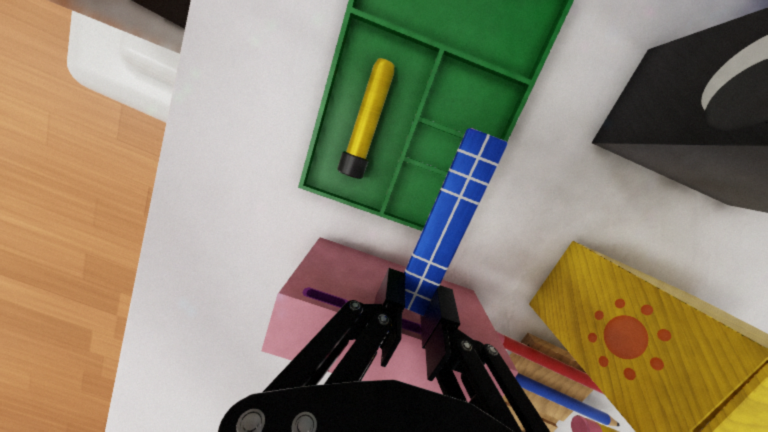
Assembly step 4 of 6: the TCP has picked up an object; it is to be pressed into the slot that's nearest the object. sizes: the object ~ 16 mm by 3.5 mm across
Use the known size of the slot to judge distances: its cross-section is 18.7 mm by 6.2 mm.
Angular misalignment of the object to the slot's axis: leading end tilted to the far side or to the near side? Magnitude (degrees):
near side, 1°

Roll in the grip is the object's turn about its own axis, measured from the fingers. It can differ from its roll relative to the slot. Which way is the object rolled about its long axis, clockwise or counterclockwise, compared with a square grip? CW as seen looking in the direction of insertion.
clockwise

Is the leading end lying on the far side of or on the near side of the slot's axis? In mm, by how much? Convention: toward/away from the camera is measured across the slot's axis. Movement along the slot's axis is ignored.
near side, 4.4 mm

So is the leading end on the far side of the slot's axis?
no

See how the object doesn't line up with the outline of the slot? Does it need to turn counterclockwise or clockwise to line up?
counterclockwise

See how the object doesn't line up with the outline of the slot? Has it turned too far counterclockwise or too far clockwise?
clockwise

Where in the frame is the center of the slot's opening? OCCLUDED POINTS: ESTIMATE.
(403, 323)

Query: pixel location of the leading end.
(407, 308)

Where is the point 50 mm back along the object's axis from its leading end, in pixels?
(454, 207)

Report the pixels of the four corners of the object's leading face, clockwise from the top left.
(391, 299), (424, 313), (424, 317), (390, 303)

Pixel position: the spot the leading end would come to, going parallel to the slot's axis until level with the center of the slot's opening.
(399, 327)

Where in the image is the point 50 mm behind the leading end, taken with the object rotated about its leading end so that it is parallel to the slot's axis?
(453, 207)
